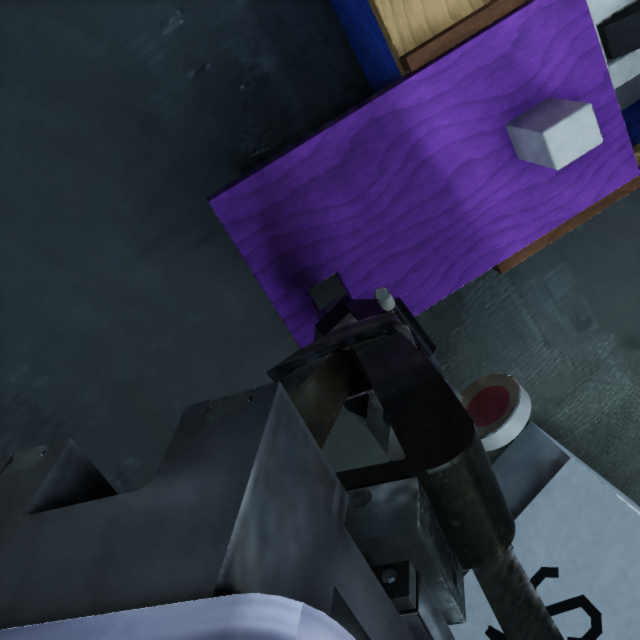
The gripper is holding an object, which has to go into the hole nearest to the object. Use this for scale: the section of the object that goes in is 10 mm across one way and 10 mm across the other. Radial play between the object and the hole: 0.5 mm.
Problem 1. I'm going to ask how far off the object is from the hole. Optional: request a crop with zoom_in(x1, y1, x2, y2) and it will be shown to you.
zoom_in(280, 220, 410, 350)
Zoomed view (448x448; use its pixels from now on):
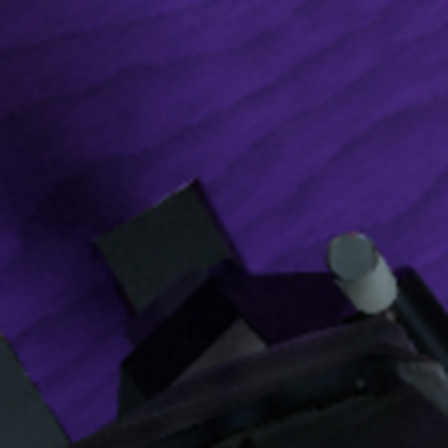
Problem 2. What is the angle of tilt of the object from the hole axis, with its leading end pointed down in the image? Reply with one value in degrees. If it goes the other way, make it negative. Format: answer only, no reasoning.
0
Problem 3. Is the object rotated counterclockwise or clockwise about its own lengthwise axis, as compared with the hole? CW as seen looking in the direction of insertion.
counterclockwise
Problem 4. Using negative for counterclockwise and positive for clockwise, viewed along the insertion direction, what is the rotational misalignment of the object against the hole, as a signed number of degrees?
-13°
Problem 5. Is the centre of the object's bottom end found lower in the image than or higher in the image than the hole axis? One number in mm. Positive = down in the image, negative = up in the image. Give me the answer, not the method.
5
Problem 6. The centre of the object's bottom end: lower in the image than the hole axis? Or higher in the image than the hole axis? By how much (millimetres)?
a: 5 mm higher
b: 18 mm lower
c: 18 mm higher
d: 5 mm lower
d
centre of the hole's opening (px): (173,259)
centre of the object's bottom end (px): (180,317)
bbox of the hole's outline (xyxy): [94, 180, 250, 337]
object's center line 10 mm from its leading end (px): (210,354)
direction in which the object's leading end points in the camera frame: [-0.27, -0.35, 0.90]
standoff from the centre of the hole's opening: 2 mm
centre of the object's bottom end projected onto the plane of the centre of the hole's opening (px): (175,311)
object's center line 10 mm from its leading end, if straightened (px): (209,354)
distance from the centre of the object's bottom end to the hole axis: 5 mm
